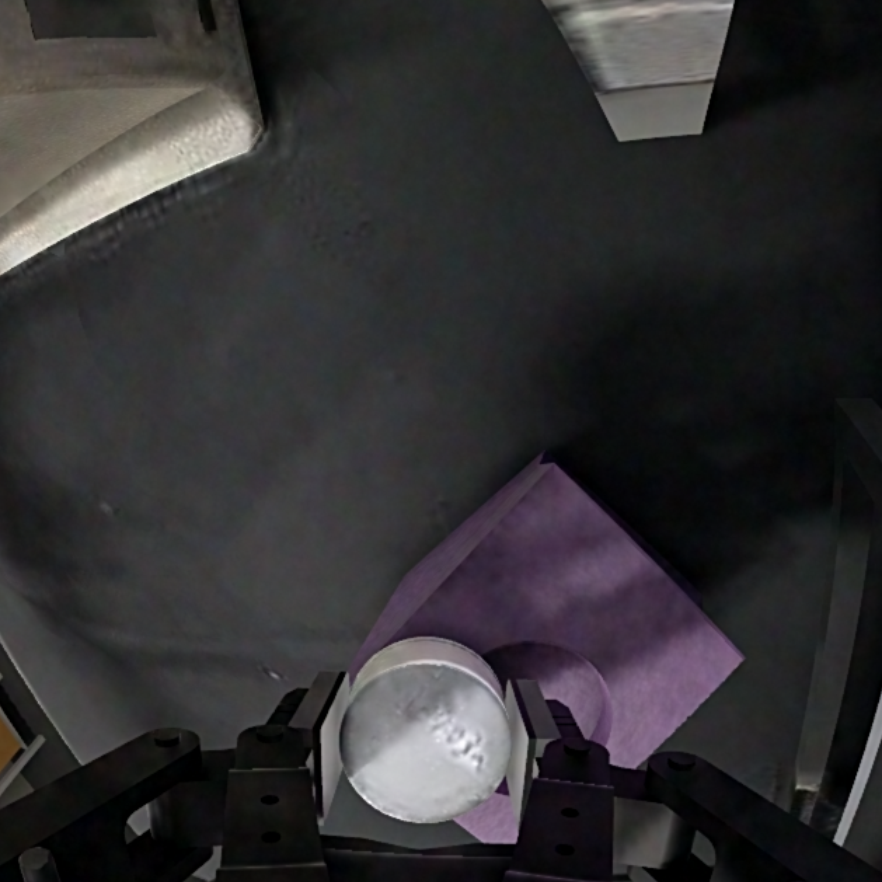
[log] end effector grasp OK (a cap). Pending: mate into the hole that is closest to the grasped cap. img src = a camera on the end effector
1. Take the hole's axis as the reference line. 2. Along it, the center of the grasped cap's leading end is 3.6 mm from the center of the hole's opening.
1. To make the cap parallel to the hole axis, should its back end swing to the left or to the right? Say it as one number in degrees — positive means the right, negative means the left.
-4
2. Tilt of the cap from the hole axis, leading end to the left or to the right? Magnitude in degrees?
Left, 4°
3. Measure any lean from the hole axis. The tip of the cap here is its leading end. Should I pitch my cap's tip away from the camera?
No.
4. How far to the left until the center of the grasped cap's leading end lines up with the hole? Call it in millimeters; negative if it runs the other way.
-26.5
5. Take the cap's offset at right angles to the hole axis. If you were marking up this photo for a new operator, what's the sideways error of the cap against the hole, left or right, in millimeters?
Left, 26.5 mm
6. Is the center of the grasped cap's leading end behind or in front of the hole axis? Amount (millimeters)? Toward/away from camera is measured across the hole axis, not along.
In front, 4.9 mm
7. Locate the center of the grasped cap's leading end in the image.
[426, 714]
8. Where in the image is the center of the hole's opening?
[528, 723]
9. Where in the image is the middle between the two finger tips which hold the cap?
[426, 721]
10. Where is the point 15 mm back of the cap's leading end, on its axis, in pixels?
[426, 734]
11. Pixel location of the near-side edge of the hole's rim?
[527, 640]
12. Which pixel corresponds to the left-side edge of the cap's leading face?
[347, 716]
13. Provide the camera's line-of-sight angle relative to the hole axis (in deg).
24°
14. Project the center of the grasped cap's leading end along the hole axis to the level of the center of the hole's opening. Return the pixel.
[427, 709]
